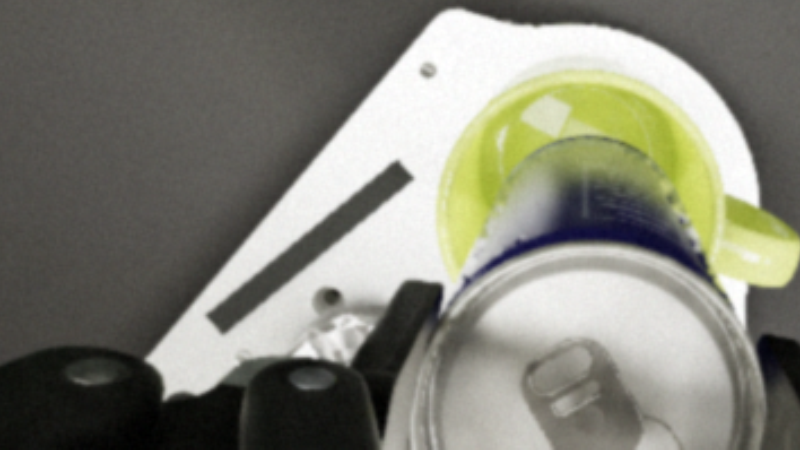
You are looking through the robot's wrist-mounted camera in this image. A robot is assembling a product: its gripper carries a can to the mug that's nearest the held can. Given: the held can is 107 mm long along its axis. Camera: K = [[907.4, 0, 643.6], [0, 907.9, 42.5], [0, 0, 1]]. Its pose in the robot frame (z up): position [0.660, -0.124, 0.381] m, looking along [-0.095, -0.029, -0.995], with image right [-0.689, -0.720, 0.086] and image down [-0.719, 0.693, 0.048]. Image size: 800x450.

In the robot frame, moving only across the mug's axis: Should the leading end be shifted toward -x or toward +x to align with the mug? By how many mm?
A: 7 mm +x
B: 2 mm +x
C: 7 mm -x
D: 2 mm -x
D
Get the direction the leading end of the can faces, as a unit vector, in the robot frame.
[-0.02, -0.01, -1.00]
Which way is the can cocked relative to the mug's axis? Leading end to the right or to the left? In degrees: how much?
1 degree right
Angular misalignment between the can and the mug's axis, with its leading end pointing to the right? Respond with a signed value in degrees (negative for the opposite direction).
1
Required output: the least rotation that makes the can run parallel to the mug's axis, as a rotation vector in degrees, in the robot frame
[1, -1, 0]
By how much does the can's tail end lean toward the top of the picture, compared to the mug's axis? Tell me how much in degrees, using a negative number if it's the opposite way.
0
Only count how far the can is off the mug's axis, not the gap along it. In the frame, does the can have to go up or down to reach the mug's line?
It has to go down in the frame.
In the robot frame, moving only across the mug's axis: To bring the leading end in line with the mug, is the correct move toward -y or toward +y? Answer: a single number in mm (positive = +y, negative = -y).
3
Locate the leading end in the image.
(587, 231)
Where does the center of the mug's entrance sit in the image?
(582, 215)
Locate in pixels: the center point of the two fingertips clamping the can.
(591, 367)
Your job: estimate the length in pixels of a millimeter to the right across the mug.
3.4
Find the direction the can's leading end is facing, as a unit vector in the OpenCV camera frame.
[-0.06, -0.04, 1.00]
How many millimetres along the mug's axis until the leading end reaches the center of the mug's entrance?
Hard to tell from nearly end-on: roughly 24 to 52 mm. A look from the side would settle it.
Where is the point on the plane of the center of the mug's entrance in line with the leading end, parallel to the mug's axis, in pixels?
(584, 202)
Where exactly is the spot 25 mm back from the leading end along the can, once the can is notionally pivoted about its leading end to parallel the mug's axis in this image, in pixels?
(590, 259)
